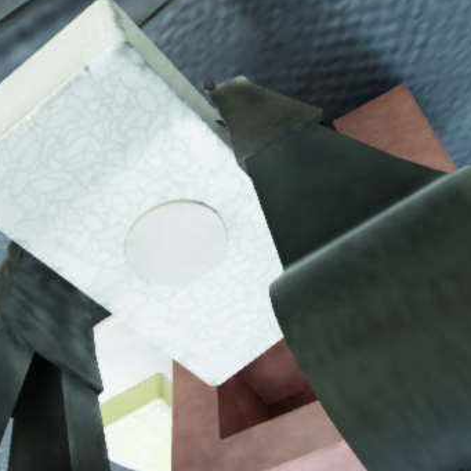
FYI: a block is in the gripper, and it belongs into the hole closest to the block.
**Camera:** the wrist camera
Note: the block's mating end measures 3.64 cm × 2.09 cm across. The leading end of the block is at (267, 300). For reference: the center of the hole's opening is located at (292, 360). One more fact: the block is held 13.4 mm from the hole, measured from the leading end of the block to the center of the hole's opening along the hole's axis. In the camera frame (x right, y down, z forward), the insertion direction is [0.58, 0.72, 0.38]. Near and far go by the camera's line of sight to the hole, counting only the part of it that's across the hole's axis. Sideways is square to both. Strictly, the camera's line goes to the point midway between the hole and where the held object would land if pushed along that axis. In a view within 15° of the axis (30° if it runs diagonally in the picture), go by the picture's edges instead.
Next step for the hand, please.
Tilt the block's back end 6° to the right and 5° further from the camera, pivoting on its leading end. Turn it 11° clockwise, as seen from its back end. Move the block 4.3 mm to the left and 3.3 mm nearer to the camera. Then guide it straight in.

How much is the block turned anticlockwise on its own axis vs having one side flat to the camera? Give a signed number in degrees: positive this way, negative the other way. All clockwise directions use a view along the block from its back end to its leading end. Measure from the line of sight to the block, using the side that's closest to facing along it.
-18

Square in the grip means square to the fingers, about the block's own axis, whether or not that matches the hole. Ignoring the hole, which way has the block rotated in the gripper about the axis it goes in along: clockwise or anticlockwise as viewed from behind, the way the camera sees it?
anticlockwise

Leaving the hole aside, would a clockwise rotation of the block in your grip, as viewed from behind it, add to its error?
No

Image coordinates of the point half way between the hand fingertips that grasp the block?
(140, 172)

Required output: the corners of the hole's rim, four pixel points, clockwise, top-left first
(215, 351), (361, 284), (388, 371), (219, 440)

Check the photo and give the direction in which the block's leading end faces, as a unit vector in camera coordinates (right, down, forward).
[0.63, 0.63, 0.46]

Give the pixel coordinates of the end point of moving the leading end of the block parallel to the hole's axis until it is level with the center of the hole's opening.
(299, 337)
